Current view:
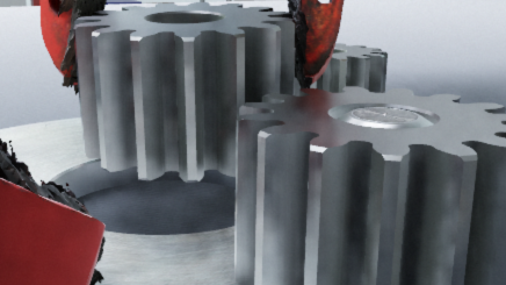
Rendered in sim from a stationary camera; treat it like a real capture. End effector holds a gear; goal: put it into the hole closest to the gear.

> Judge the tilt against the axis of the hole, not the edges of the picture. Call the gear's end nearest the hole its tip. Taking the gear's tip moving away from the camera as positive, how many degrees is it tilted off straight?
4.1°
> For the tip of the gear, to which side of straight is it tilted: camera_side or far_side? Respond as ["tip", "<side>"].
["tip", "far_side"]
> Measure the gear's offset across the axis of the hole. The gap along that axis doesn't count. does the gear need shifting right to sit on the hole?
no
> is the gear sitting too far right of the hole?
yes
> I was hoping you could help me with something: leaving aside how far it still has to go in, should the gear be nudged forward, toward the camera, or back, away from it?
back
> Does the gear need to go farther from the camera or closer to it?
Farther from the camera, by 4.7 mm.
